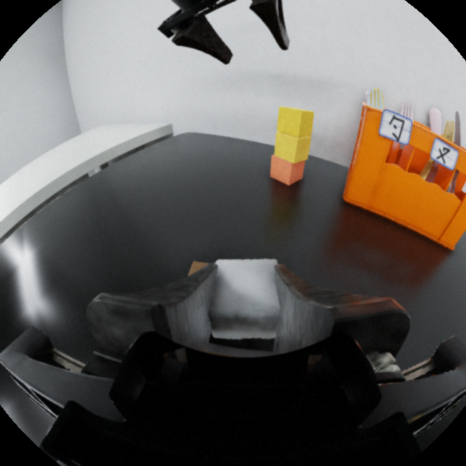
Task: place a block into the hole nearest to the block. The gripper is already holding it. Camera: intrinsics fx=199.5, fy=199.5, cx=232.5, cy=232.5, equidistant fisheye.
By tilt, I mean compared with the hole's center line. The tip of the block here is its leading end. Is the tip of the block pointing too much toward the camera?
Yes
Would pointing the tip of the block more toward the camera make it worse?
Yes
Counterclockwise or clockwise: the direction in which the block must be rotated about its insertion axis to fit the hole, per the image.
clockwise
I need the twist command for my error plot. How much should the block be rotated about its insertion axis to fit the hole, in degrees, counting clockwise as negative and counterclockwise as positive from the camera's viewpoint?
-8°
